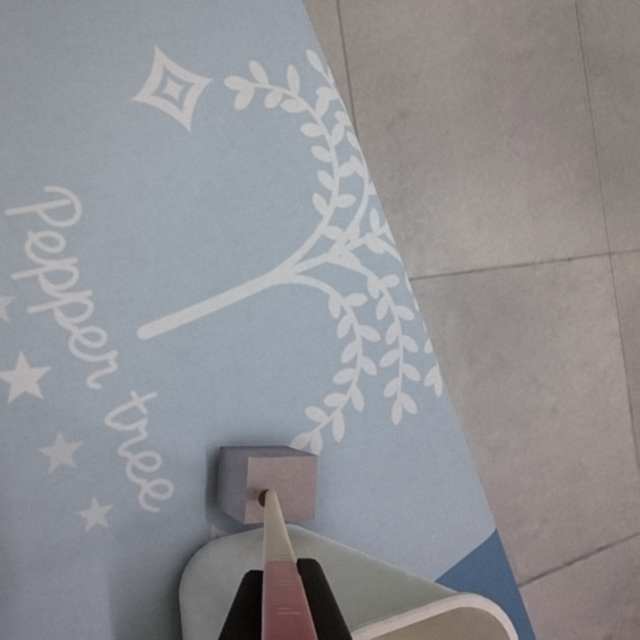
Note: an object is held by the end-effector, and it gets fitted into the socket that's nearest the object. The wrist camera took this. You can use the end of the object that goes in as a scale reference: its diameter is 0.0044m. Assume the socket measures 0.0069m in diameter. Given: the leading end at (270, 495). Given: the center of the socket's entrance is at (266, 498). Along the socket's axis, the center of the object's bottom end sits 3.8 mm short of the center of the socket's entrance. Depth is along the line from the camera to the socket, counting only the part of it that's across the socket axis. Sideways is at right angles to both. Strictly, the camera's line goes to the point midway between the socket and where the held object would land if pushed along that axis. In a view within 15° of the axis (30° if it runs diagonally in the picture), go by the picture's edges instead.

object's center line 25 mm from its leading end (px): (271, 501)
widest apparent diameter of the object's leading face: 11 px
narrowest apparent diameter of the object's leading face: 11 px
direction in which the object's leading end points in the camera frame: [-0.08, 0.17, 0.98]
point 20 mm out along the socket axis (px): (288, 509)
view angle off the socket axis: 26°
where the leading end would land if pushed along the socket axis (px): (266, 493)
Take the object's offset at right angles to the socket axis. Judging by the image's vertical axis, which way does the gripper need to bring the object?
Down
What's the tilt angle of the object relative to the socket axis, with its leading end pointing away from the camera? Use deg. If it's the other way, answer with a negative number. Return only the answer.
24
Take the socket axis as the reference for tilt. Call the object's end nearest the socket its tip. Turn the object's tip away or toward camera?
toward
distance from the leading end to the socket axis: 2 mm
